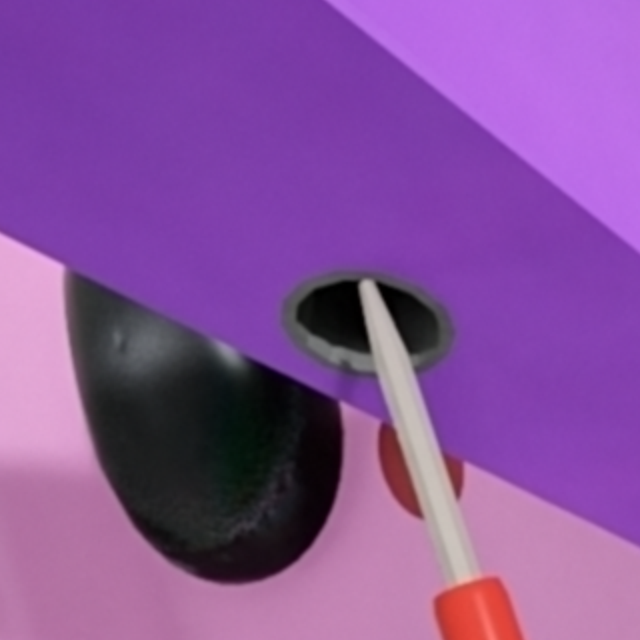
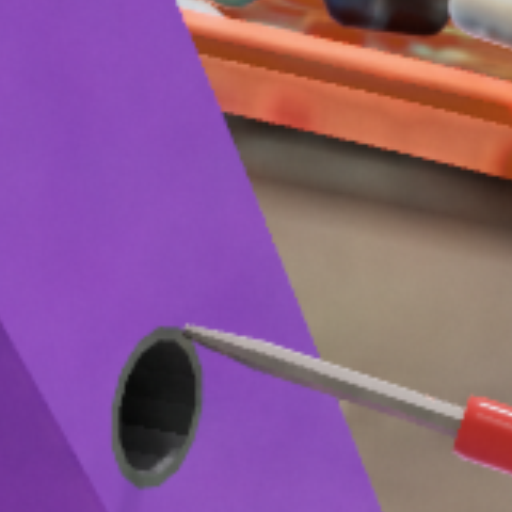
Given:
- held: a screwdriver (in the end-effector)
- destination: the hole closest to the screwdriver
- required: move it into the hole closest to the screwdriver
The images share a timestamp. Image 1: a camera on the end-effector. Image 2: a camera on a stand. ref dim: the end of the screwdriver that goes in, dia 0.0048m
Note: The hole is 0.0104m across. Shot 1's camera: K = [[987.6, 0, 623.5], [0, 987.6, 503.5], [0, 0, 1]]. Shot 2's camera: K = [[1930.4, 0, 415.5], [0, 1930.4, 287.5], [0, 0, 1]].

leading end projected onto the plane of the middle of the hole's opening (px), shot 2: [172, 328]
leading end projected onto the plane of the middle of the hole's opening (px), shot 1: [367, 271]
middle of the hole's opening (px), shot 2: [158, 407]

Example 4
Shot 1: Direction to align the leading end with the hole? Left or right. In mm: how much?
0.5 mm right
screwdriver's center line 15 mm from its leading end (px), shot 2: [372, 393]

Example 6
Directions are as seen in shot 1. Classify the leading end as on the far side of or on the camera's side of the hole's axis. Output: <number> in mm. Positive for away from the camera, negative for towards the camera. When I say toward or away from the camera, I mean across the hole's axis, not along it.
-6.0

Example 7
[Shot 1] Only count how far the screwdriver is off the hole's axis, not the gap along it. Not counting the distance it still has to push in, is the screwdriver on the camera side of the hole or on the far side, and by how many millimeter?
On the camera side, 6.0 mm.
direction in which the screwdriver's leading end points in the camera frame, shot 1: [-0.34, -0.91, 0.25]
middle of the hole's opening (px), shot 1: [369, 328]
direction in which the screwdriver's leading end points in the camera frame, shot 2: [-0.94, -0.31, 0.10]
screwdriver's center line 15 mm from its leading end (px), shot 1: [432, 487]
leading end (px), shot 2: [184, 330]
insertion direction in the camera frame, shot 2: [-0.89, -0.13, 0.43]
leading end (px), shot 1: [366, 284]

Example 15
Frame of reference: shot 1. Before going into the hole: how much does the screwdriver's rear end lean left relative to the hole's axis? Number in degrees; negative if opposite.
-21
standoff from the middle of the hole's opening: 1.1 mm

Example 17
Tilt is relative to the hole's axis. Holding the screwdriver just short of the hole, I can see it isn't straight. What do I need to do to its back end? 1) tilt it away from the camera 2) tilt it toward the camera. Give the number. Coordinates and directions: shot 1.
2

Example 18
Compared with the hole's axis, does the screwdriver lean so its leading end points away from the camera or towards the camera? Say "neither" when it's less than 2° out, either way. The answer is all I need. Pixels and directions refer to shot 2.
towards

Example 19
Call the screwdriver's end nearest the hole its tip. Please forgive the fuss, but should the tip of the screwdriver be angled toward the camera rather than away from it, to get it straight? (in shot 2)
No
